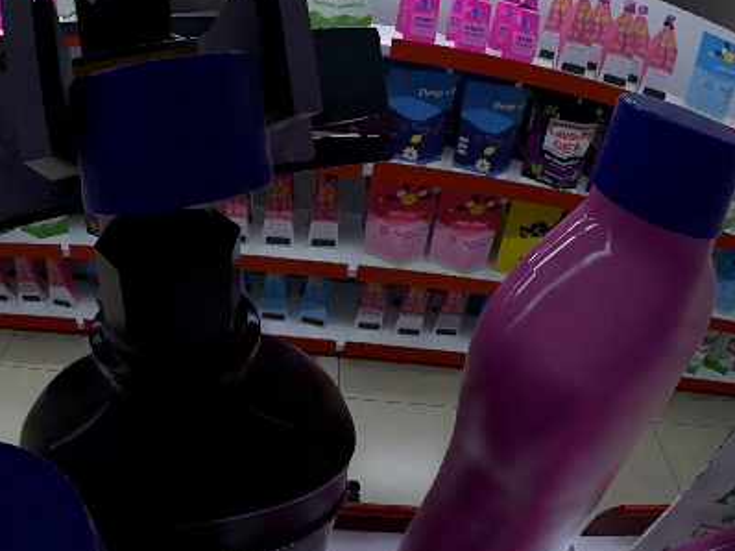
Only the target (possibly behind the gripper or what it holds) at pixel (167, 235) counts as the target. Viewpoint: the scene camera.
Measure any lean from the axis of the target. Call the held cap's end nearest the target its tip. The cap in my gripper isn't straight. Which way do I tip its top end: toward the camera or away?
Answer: Toward the camera.
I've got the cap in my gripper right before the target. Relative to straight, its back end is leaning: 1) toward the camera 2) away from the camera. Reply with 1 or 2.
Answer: 2
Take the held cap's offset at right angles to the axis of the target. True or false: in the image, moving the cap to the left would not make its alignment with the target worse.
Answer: True
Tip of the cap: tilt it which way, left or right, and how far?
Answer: 6.1° to the left
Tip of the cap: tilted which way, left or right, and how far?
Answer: 6.1° to the right
